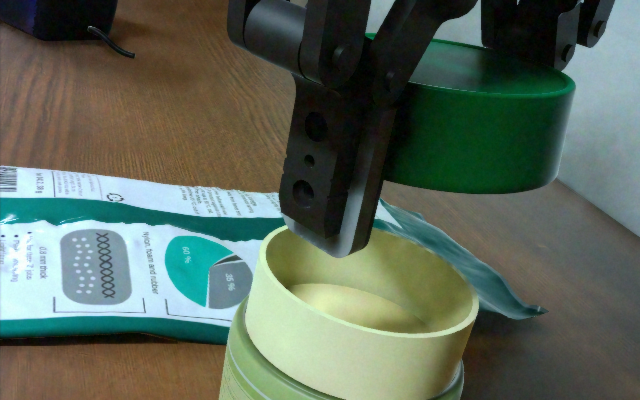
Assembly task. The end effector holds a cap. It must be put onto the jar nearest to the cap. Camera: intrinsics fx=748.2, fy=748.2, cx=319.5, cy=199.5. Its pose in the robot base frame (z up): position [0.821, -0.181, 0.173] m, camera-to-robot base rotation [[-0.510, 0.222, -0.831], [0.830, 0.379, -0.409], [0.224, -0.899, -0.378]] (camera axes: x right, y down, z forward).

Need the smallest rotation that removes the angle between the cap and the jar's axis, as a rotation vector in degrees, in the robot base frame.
[-5, -3, 0]
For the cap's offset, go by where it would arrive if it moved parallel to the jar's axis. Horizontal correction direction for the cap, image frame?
left
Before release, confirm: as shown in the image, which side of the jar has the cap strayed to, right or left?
Right
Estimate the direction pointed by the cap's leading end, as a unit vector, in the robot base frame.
[-0.05, 0.09, -0.99]
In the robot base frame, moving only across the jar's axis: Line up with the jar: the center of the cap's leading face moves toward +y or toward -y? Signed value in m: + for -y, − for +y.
0.0018
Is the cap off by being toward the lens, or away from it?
Away from the lens, 8.0 mm.
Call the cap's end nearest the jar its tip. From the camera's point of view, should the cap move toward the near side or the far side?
Toward the near side.
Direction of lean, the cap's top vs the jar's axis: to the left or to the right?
left
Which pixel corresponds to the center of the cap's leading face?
(425, 144)
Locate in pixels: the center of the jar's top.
(369, 271)
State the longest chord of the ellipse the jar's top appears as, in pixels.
227
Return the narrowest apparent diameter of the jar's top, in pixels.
102
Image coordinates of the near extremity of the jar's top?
(351, 327)
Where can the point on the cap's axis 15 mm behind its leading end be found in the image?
(436, 89)
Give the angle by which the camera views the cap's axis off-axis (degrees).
73
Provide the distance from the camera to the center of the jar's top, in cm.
20.6 cm
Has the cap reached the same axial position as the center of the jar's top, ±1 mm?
no
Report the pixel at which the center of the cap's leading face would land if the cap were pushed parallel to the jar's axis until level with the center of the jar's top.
(390, 264)
